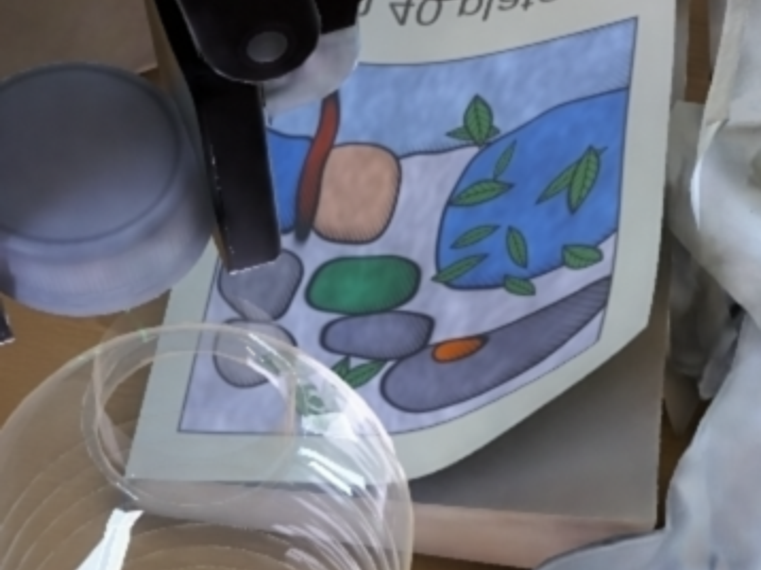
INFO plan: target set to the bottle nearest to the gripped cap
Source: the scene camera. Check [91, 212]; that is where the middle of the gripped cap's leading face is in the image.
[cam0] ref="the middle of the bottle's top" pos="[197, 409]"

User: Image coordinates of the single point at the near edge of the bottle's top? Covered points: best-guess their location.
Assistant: [204, 509]
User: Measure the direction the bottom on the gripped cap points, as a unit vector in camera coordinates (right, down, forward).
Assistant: [-0.15, 0.44, 0.89]
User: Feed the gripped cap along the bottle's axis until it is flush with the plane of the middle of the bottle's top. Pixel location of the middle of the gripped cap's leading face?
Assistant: [101, 306]
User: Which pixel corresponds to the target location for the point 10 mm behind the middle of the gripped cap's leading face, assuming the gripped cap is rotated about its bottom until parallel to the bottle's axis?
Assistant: [85, 159]
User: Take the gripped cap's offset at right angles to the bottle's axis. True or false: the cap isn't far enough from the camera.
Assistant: False
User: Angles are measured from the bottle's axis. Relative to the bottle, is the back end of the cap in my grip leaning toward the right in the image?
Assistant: No
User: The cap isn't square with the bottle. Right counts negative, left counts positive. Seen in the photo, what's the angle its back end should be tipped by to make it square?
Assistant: -6.9°
